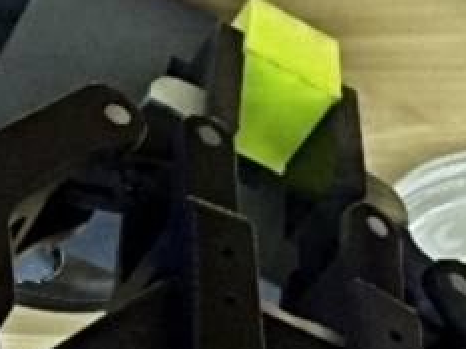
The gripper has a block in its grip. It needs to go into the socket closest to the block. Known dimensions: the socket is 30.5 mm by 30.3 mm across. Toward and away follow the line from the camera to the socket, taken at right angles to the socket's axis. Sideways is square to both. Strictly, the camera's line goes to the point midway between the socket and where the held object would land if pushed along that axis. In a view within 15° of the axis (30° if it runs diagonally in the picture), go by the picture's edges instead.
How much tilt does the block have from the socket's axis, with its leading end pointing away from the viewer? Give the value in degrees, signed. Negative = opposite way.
-8
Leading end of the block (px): (239, 120)
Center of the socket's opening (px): (212, 119)
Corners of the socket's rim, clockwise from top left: (171, 55), (270, 105), (257, 190), (146, 136)
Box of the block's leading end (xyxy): [189, 69, 283, 176]
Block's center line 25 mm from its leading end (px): (292, 48)
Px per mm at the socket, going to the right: 4.0
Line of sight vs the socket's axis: 48°
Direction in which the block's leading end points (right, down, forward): [-0.49, 0.76, 0.43]
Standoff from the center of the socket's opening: 5.3 mm
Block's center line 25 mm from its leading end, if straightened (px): (289, 56)
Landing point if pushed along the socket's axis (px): (229, 133)
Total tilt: 9°
